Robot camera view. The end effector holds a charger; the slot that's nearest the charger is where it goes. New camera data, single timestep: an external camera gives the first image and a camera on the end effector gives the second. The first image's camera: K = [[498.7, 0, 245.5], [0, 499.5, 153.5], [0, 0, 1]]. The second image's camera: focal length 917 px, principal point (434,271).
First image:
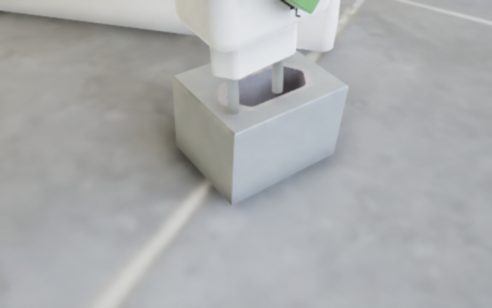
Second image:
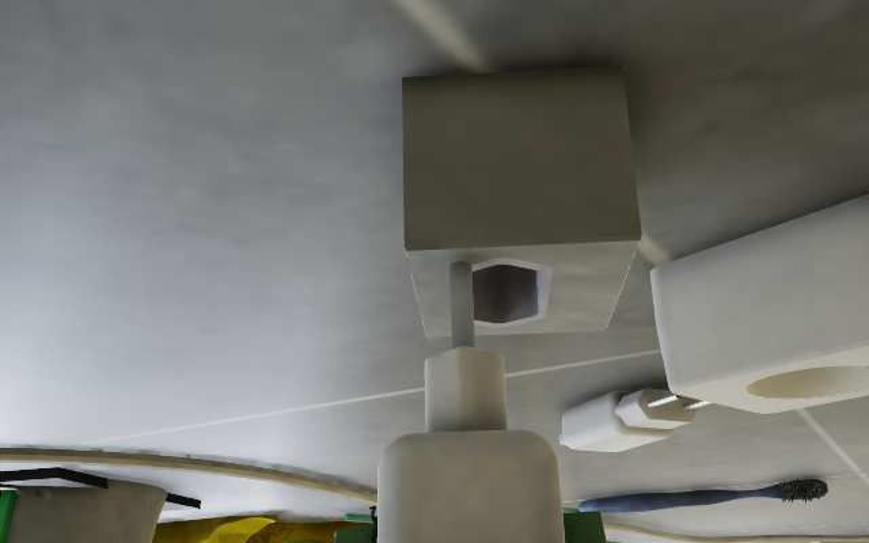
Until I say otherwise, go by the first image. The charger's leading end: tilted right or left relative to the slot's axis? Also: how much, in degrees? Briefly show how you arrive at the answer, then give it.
Leading end at (256,100)
30 mm back along its center line: (254,22)
If it were straight, that would be at (262,19)
The difference has a component of 7.6 px left
At about 3.33 px/mm, that's 7.6 / 3.33 = 2.3 mm
Its back end leans asin(2.3 / 30) = 4° that way, so its leading end points right
So: right, 4°
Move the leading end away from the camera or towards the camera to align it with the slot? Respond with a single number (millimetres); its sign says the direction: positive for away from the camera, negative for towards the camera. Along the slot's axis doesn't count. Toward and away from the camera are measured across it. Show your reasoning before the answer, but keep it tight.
The first image: leading end at (256,100), slot at (266,85)
The second image: leading end at (461,288), slot at (500,296)
Let g be the gap along the axis, d the offset away from the first image's camera, and s the offset to the right in the first image
s ≈ -3.2 mm
In the first image it looks -5.5 mm out along the axis: 0.82 g + 0.57 d + 0.01 s = -5.5
In the second image it looks -7.0 mm across the axis (right is positive): 0.75 d - 0.66 s = -7.0
Solving: g = 1.8 mm, d = -12.1 mm
So: 12.1
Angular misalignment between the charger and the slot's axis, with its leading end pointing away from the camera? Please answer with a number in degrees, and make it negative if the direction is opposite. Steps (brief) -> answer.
Leading end at (256,100)
30 mm back along its center line: (254,22)
If it were straight, that would be at (262,19)
The difference has a component of 2.8 px towards the camera
At about 1.6 px/mm, that's 2.8 / 1.6 = 1.7 mm
Its back end leans asin(1.7 / 30) = 3° that way, so its leading end points away from the camera
So: 3
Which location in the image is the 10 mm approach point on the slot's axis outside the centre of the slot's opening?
(268,61)
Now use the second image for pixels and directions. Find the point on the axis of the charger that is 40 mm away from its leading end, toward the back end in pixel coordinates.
(470,510)
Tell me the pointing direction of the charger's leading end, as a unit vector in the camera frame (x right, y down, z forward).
[-0.02, -0.89, 0.45]
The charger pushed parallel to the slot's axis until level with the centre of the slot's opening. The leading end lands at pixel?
(461,279)
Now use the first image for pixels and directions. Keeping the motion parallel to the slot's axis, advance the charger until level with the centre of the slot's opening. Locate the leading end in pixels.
(255,104)
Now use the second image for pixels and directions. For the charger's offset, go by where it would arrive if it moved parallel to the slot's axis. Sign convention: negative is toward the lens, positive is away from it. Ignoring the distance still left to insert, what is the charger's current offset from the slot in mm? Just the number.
-10.3
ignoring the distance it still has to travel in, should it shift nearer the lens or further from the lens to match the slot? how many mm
further from the lens, 10.3 mm
